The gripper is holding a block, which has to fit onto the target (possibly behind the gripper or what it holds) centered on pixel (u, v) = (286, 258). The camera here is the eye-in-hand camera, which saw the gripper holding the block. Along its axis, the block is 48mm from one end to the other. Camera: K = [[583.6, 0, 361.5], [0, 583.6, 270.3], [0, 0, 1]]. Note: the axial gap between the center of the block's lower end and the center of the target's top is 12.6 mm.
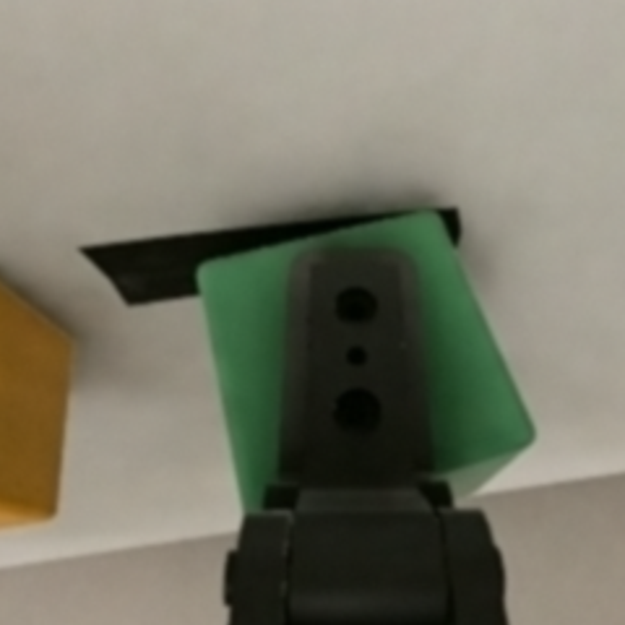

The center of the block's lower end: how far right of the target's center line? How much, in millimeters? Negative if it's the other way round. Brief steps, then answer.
Leading end at (322, 289), target at (286, 258)
Gap along the axis ≈ 12.6 mm
Pushed straight on, it lands at (316, 242)
Its miss has a component of 32.2 px right
Scale that way ≈ 4.24 px/mm
Offset = 32.2 / 4.24 = 7.6 mm
Answer: 7.6

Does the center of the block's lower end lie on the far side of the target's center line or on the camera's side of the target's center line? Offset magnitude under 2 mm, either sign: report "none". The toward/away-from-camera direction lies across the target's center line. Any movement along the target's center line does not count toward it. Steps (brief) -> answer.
Leading end at (322, 289), target at (286, 258)
Gap along the axis ≈ 12.6 mm
Pushed straight on, it lands at (316, 242)
Its miss has a component of 12.9 px towards the camera
Scale that way ≈ 2.18 px/mm
Offset = 12.9 / 2.18 = 5.9 mm
Answer: camera's side

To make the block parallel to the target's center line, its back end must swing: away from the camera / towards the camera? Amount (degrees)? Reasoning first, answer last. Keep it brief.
Leading end at (322, 289)
10 mm back along its center line: (334, 329)
If it were straight, that would be at (327, 330)
The difference has a component of 0.3 px towards the camera
At about 1.84 px/mm, that's 0.3 / 1.84 = 0.2 mm
Its back end leans asin(0.2 / 10) = 1° that way, so its leading end points away from the camera
Answer: 1° away

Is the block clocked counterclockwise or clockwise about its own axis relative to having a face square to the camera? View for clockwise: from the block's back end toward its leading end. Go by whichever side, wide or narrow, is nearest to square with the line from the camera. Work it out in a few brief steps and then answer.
Across its leading end, its midline runs from (217, 316) to (421, 264)
Square to the camera, that would run from (220, 321) to (422, 258)
So it's rolled about 7° clockwise
Answer: clockwise

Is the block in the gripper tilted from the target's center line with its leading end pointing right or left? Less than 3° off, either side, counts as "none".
left

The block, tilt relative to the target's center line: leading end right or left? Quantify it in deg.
9° left
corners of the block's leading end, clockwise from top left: (194, 260), (436, 203), (410, 310), (233, 356)
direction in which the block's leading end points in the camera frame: [-0.29, -0.83, 0.47]
